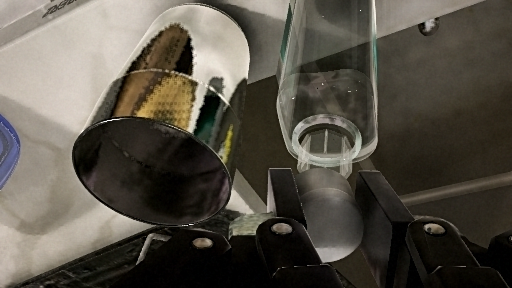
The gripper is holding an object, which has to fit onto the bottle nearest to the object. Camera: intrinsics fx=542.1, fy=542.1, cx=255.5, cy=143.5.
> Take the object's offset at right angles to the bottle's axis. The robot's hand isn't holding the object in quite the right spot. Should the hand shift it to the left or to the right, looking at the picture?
It should shift it to the right.
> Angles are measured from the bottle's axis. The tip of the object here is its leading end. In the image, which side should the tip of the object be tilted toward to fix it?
Right
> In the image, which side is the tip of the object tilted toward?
Left
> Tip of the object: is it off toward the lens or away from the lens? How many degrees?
Away from the lens, 20°
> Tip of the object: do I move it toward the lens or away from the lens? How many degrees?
Toward the lens, 20°
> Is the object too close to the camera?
No.
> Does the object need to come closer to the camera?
Yes.
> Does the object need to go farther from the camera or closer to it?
Closer to the camera, by 2.8 mm.
